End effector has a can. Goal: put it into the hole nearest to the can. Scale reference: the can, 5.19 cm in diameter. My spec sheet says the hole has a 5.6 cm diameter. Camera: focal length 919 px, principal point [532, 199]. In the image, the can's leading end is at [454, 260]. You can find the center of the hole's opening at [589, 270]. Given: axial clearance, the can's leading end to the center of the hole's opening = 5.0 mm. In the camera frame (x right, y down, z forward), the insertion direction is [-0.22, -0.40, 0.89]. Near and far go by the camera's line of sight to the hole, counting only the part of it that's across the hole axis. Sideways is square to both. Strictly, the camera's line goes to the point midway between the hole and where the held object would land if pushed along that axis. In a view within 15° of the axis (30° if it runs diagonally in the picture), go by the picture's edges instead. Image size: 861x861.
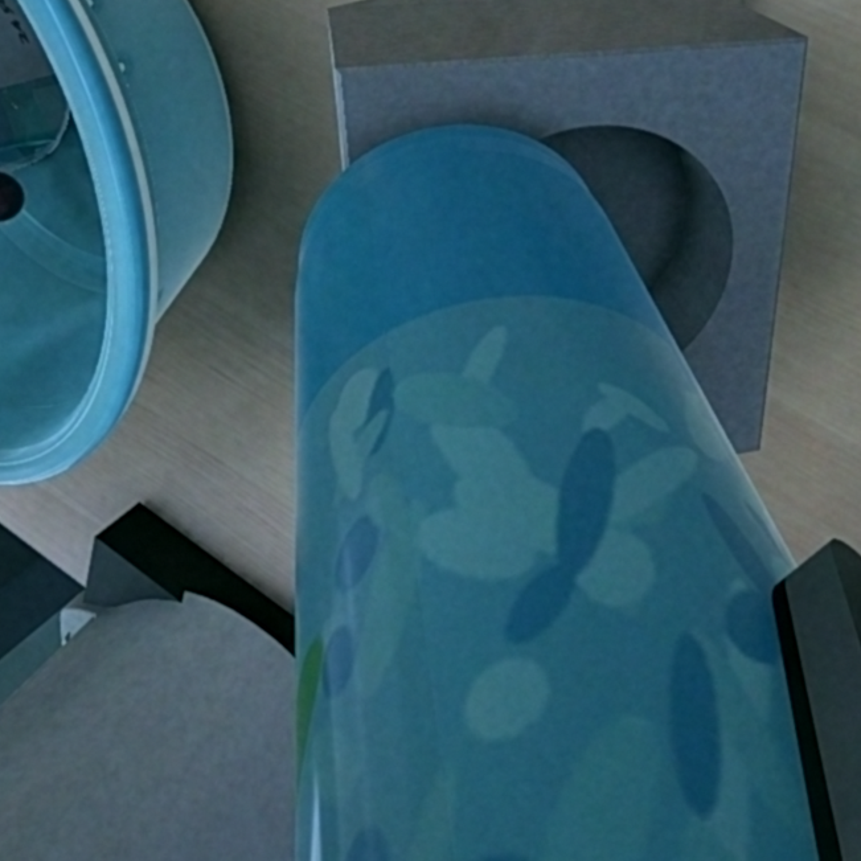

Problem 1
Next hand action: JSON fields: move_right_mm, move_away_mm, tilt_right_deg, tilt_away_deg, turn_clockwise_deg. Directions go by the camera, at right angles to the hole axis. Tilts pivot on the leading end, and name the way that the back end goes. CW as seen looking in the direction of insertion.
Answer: {"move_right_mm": 20.6, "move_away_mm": 16.6, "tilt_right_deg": 3, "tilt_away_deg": -6, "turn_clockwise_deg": 0}
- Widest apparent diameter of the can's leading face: 304 px
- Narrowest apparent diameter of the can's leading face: 247 px
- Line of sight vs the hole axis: 33°
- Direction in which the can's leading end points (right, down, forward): [-0.22, -0.51, 0.84]
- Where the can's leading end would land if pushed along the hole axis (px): [450, 247]
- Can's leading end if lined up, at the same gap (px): [597, 283]
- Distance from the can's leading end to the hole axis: 26 mm
